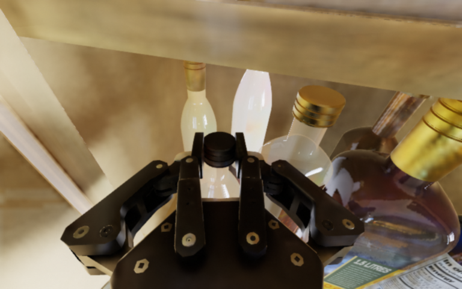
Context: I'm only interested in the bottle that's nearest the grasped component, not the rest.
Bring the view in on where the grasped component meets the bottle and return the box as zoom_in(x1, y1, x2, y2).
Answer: zoom_in(170, 100, 270, 200)
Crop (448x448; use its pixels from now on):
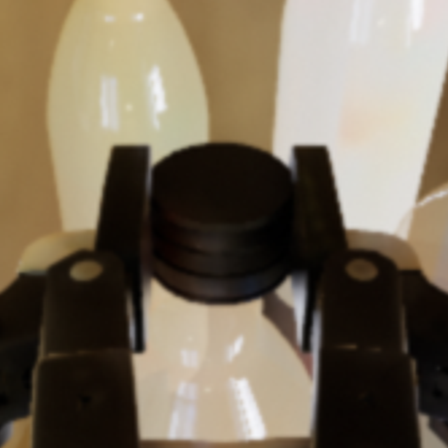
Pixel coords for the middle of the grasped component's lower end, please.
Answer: (221, 256)
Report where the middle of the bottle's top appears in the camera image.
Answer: (203, 275)
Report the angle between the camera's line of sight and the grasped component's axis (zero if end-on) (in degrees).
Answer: 50°
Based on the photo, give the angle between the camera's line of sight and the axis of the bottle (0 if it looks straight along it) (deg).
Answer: 42°
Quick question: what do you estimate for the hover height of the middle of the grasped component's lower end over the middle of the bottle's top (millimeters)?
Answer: 3.6 mm
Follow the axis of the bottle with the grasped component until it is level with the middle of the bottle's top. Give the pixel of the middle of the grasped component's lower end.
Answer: (220, 268)
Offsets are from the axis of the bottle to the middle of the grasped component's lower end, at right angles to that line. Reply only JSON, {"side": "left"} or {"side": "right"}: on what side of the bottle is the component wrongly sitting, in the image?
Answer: {"side": "right"}
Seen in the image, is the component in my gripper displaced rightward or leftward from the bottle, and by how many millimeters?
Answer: Rightward, 3.5 mm
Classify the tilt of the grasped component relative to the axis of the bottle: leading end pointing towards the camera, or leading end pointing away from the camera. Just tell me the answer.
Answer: Towards
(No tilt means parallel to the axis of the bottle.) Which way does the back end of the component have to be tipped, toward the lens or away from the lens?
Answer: Toward the lens
